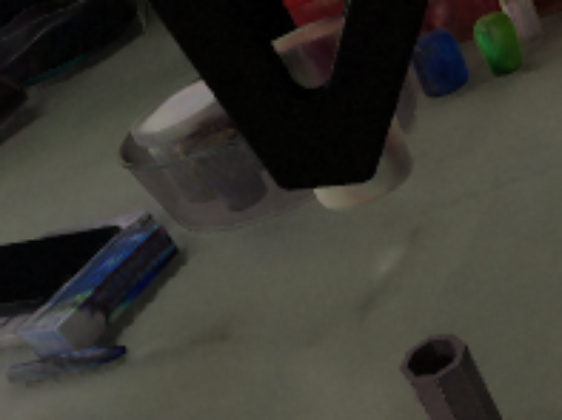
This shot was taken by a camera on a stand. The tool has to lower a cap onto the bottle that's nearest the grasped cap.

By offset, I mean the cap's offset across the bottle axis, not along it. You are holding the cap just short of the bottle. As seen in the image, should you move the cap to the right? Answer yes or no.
No
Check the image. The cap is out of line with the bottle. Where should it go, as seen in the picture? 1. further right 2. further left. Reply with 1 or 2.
2
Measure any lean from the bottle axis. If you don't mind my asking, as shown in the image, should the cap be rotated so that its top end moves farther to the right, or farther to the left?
Its top end should move 2.5° farther to the left.
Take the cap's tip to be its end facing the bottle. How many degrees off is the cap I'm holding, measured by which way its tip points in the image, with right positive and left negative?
-2.5°
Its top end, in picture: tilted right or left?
right
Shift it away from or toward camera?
Toward
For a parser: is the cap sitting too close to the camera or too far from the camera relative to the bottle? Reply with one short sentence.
It is too far from the camera.
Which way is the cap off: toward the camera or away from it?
Away from the camera, 7.0 mm.
